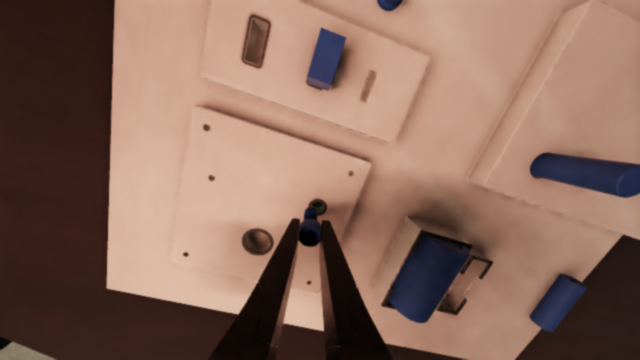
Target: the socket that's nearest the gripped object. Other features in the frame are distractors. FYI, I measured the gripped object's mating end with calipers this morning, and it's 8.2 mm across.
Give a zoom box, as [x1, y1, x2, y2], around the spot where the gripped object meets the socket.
[260, 160, 360, 260]
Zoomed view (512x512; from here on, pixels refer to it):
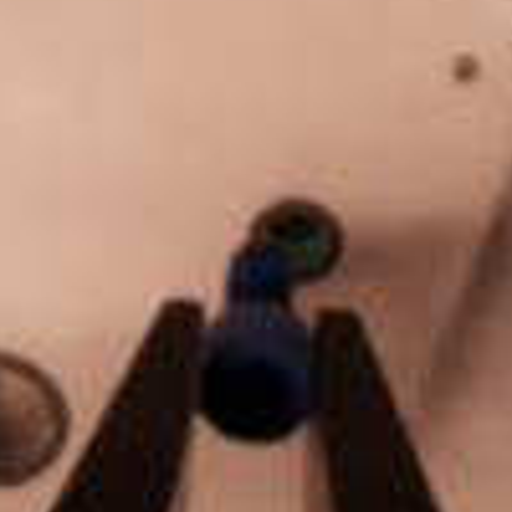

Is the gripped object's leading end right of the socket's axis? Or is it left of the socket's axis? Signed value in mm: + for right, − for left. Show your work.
Leading end at (258, 270), socket at (294, 243)
Gap along the axis ≈ 2.7 mm
Pushed straight in, it lands at (258, 260)
Its miss has a component of 36.6 px left
Scale that way ≈ 7.64 px/mm
Offset = 36.6 / 7.64 = 4.8 mm
=> -4.8

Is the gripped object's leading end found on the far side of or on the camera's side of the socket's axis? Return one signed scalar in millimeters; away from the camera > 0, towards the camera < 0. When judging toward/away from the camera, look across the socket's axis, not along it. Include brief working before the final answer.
Leading end at (258, 270), socket at (294, 243)
Gap along the axis ≈ 2.7 mm
Pushed straight in, it lands at (258, 260)
Its miss has a component of 15.8 px away from the camera
Scale that way ≈ 6.97 px/mm
Offset = 15.8 / 6.97 = 2.3 mm
=> 2.3

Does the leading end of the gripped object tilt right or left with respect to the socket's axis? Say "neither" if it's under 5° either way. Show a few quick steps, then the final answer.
Leading end at (258, 270)
20 mm back along its center line: (258, 352)
If it were straight, that would be at (257, 352)
The difference has a component of 0.3 px right
At about 9.19 px/mm, that's 0.3 / 9.19 = 0.0 mm
Its rear end leans asin(0.0 / 20) = 0° that way
=> neither

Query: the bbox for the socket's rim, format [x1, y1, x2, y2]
[261, 212, 328, 274]

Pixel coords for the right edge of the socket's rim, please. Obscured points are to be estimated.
(328, 242)

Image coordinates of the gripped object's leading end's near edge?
(257, 240)

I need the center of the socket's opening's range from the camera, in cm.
12.9 cm

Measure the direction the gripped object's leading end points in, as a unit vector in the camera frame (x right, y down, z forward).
[-0.04, -0.29, 0.96]

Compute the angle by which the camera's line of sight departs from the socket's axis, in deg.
25

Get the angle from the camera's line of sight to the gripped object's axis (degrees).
26

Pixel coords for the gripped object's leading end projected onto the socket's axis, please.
(295, 252)
